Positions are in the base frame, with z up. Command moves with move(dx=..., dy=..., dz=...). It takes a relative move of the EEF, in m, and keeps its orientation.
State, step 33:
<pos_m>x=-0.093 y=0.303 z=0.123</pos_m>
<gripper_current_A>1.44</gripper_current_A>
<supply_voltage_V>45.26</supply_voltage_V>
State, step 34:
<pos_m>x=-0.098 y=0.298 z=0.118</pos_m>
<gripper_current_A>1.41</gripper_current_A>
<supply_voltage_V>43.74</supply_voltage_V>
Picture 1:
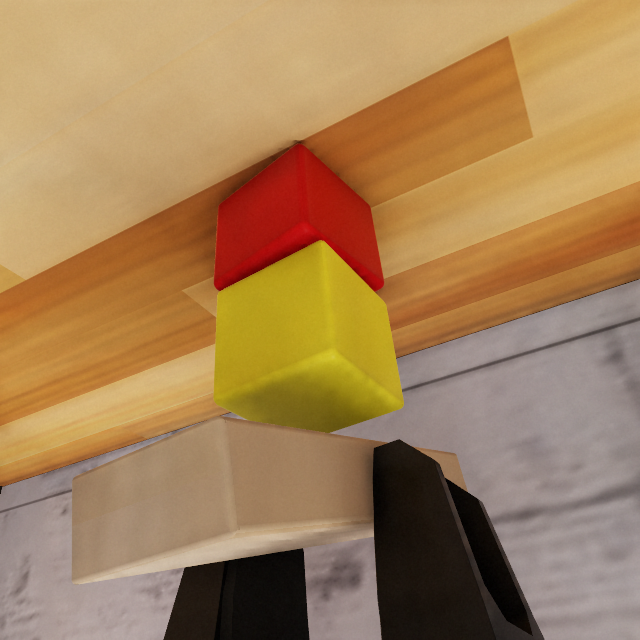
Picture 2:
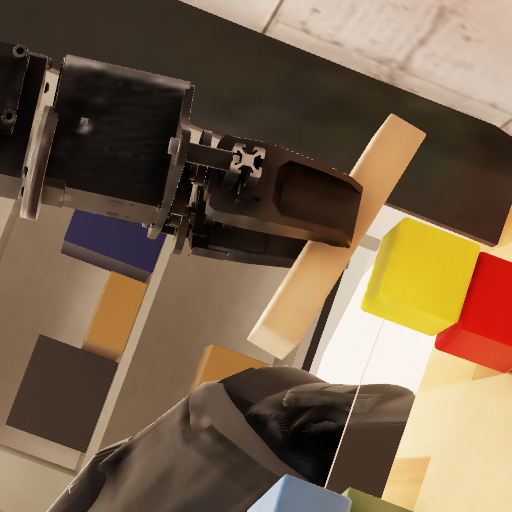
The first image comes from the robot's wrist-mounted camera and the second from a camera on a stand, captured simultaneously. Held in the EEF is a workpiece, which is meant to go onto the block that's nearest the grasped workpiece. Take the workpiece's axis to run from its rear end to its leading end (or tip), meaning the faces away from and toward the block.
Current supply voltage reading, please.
43.74 V

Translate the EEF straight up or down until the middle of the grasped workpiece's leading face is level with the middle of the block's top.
move(dx=0.000, dy=0.000, dz=-0.011)

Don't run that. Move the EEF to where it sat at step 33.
move(dx=0.005, dy=0.005, dz=0.005)

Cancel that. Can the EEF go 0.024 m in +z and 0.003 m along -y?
move(dx=0.000, dy=-0.003, dz=0.024)
